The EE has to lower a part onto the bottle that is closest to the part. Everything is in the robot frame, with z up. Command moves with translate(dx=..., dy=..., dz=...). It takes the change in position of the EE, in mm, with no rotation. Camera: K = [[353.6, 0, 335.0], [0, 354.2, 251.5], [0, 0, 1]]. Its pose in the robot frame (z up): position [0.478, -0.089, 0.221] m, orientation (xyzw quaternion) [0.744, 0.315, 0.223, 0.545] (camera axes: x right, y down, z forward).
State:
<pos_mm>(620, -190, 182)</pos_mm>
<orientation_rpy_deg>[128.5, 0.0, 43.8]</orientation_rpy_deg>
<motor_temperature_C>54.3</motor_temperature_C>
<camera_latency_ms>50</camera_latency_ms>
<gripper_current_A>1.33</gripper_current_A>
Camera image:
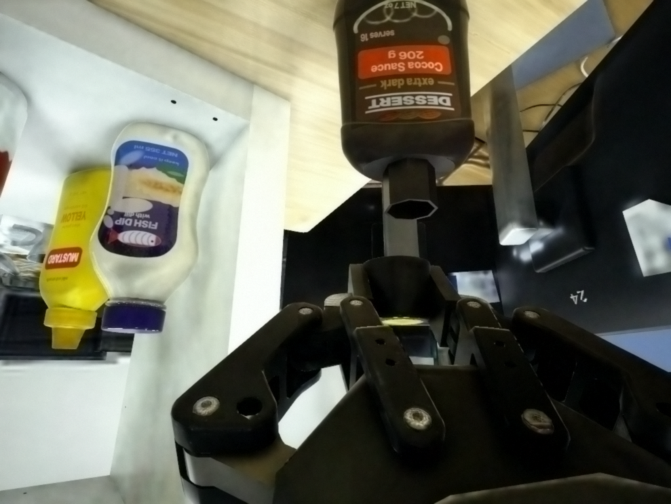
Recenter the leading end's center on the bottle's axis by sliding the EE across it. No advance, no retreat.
translate(dx=6, dy=6, dz=0)

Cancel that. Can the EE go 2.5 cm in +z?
translate(dx=0, dy=0, dz=25)

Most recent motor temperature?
54.3 C
